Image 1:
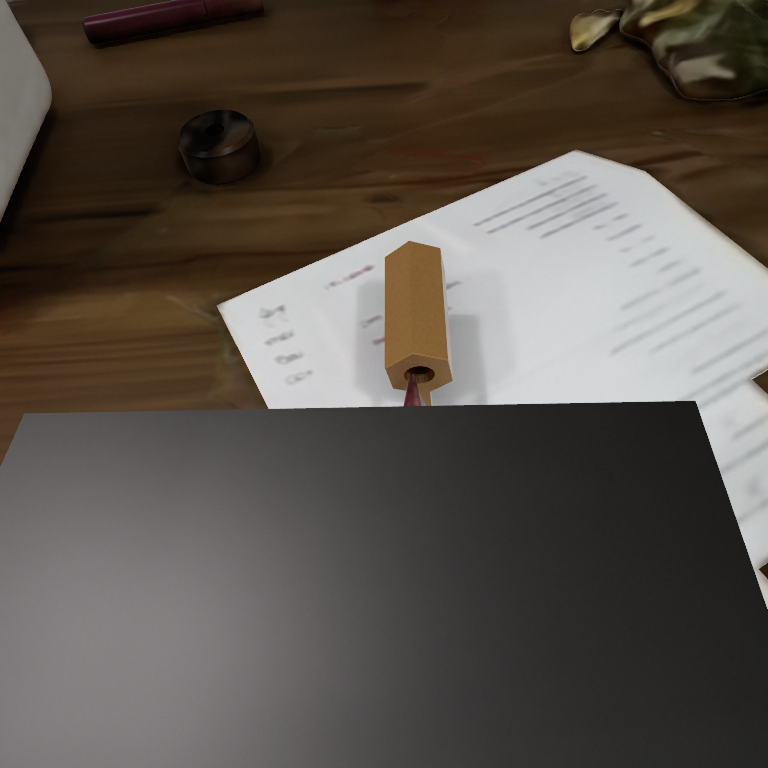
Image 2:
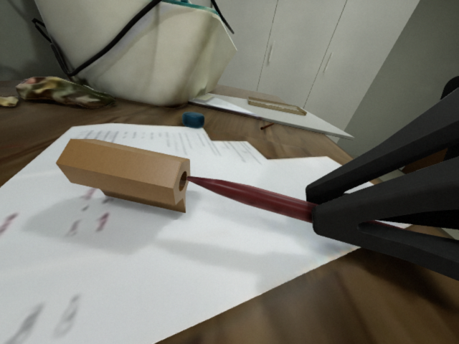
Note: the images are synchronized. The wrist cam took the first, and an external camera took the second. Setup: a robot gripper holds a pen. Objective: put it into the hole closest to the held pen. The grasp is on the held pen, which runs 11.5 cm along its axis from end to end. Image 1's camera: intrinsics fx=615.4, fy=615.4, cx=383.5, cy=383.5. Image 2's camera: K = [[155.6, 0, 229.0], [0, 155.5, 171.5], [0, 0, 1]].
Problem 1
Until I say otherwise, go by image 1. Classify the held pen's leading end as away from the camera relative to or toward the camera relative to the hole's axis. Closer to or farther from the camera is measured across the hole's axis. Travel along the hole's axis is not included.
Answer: Toward
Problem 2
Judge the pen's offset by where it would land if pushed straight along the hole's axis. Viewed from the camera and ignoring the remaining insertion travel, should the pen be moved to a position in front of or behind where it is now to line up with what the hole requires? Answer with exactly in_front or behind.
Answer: behind
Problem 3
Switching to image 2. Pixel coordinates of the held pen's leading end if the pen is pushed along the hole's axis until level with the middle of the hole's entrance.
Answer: (181, 176)
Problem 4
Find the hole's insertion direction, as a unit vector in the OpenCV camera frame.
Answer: [-0.98, -0.21, 0.02]
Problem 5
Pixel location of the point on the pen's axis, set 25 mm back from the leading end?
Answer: (237, 191)
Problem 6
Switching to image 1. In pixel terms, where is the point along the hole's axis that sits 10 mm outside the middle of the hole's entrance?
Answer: (420, 400)
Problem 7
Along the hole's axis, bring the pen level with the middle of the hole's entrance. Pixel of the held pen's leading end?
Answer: (412, 367)
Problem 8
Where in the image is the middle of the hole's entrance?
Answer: (419, 375)
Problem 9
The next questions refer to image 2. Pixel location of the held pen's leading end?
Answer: (186, 177)
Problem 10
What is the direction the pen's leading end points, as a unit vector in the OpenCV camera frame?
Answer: [-0.96, -0.27, 0.01]
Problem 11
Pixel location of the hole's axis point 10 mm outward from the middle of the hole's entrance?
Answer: (202, 185)
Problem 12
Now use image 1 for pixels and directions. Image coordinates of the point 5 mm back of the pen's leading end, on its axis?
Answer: (412, 386)
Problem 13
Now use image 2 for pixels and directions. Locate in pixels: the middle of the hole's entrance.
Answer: (183, 181)
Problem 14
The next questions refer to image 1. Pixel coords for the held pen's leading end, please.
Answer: (412, 373)
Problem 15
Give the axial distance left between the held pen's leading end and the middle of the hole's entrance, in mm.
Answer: 2.5
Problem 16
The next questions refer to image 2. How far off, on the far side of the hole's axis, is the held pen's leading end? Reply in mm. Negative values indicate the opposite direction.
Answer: -4.6
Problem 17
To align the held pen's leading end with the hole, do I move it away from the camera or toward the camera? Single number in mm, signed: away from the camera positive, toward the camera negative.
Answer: 4.6
